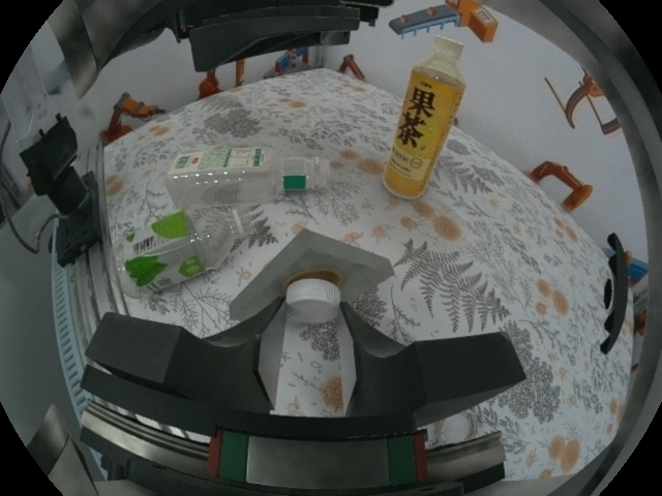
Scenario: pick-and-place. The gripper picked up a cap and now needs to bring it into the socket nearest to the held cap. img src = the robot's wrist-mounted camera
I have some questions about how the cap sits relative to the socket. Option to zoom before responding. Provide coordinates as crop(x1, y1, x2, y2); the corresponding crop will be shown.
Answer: crop(240, 250, 350, 360)
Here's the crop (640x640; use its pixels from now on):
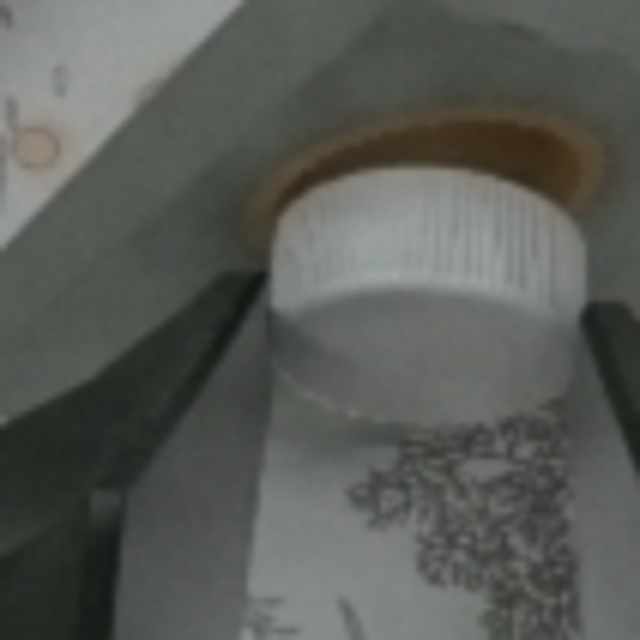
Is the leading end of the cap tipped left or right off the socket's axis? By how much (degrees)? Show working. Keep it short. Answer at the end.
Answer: Leading end at (429, 254)
10 mm back along its center line: (425, 337)
If it were straight, that would be at (447, 341)
The difference has a component of 21.3 px left
At about 9.78 px/mm, that's 21.3 / 9.78 = 2.2 mm
Its back end leans asin(2.2 / 10) = 13° that way, so its leading end points right
So: right, 13 deg
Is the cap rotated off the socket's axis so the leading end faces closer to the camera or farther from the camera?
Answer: farther
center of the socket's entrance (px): (427, 202)
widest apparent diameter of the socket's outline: 317 px
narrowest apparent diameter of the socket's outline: 138 px
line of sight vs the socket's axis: 64 deg
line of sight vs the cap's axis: 59 deg
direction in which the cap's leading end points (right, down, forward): [0.01, -0.75, 0.67]
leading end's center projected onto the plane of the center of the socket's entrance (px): (421, 216)
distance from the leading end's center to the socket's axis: 3.2 mm
